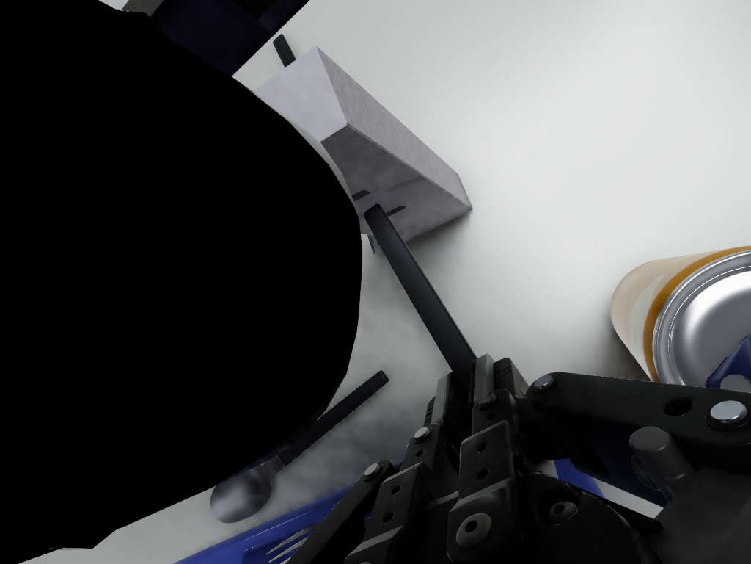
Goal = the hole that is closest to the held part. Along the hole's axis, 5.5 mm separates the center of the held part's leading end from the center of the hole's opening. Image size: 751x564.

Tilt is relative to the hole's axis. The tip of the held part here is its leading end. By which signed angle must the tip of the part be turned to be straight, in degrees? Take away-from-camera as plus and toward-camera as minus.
-2°
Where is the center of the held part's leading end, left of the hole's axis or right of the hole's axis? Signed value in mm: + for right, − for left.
5.5
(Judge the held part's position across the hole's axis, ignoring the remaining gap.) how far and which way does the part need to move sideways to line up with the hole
5.5 mm left
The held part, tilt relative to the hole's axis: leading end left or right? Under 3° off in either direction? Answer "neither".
Left
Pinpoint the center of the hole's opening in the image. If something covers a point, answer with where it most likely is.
[352, 198]
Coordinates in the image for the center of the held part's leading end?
[370, 208]
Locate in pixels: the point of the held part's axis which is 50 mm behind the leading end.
[430, 309]
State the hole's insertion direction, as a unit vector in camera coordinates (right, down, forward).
[-0.36, -0.92, 0.14]
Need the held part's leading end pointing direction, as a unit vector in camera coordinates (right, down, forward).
[-0.49, -0.85, 0.17]
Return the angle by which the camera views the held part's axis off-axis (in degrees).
72°
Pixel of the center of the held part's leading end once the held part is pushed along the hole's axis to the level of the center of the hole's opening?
[365, 196]
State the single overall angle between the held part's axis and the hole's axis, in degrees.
9°
